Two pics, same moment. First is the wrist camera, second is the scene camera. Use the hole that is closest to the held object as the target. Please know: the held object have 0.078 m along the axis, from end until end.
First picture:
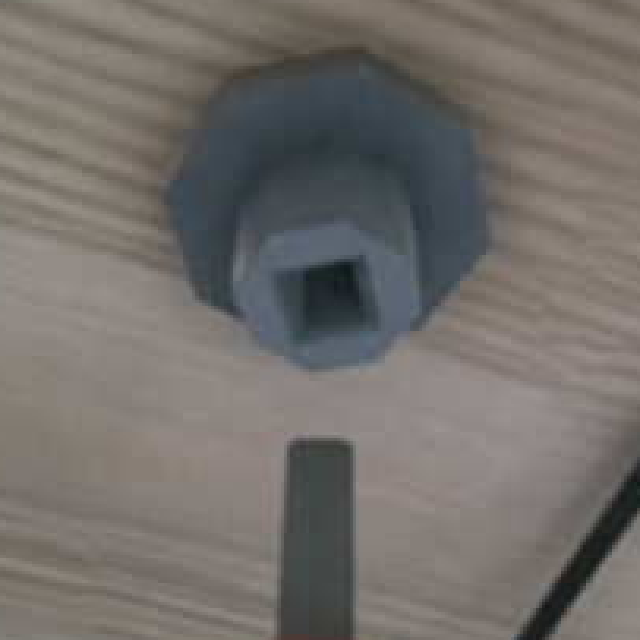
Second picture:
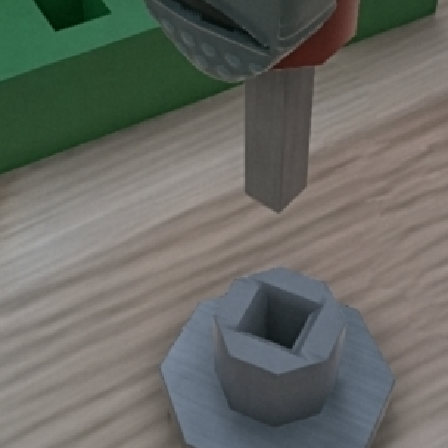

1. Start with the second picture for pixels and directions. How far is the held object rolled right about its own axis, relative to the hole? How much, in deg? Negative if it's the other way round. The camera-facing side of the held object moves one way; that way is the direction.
-12
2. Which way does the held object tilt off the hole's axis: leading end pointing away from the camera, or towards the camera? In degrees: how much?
0°
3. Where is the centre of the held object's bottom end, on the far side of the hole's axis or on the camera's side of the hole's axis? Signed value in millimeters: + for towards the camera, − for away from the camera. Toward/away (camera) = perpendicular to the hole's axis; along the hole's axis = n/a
-1
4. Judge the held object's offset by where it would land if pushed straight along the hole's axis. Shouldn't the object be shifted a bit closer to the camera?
Yes
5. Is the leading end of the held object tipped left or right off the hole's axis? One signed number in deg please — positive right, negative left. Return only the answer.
+1
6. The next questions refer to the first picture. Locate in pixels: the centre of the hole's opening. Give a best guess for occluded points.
(326, 301)
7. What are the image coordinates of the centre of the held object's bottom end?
(320, 457)
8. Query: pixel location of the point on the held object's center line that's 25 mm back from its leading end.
(316, 625)
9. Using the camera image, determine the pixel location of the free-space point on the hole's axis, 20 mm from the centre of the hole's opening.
(325, 396)
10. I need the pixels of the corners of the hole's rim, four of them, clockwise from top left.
(273, 273), (361, 257), (378, 328), (293, 343)
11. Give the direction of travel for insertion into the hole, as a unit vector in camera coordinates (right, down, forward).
[0.02, -0.63, 0.77]
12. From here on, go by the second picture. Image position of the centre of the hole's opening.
(279, 317)
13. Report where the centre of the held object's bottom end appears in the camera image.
(275, 196)
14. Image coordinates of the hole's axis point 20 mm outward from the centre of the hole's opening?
(283, 252)
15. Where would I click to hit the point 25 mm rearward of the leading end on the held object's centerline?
(279, 80)
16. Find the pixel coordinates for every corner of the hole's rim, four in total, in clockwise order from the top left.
(264, 284), (320, 306), (295, 352), (238, 329)
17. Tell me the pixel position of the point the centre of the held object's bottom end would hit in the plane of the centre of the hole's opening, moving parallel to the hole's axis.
(269, 313)
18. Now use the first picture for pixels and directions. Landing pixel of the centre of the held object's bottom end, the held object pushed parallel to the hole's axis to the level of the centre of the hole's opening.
(323, 288)
